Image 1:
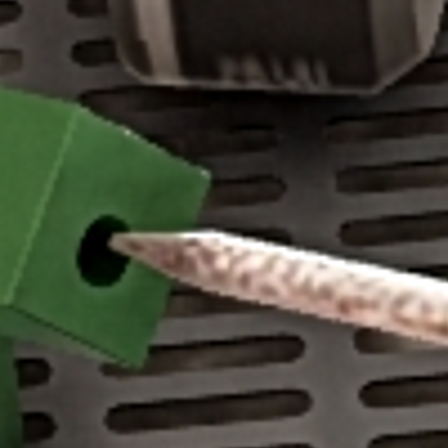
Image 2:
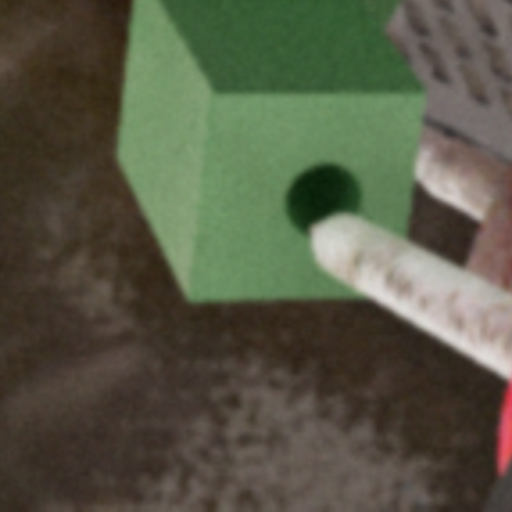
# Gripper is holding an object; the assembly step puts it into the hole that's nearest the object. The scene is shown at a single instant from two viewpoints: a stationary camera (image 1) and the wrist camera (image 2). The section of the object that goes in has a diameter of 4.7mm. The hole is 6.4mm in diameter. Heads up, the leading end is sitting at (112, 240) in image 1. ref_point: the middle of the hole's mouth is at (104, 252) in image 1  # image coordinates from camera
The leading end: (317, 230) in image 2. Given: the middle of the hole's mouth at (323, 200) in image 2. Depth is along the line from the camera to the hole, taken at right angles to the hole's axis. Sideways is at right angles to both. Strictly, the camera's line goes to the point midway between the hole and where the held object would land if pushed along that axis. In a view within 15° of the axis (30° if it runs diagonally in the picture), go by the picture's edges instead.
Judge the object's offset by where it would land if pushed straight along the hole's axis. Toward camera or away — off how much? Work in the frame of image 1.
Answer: 1.5 mm toward the camera.
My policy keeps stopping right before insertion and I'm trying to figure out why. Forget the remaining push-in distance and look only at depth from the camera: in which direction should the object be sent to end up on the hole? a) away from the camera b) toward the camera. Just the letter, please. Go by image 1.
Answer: a
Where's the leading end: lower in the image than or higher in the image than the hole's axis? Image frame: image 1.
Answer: Higher
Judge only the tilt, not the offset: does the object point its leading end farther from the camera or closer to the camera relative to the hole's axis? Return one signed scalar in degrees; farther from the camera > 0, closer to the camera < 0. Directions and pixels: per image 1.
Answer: -19.0
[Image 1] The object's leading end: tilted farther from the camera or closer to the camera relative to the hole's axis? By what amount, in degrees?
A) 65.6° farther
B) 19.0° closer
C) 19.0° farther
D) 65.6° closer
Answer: B
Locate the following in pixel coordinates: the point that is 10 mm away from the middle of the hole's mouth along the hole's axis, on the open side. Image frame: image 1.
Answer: (189, 273)
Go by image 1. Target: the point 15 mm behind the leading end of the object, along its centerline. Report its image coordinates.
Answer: (273, 276)
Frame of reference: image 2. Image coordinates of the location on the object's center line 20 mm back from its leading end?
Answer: (377, 264)
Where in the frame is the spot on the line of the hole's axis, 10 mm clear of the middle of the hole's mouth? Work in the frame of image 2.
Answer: (358, 256)
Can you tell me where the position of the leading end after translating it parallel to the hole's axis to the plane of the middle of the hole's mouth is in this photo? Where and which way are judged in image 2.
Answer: (311, 219)
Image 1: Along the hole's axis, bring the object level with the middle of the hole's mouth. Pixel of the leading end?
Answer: (96, 236)
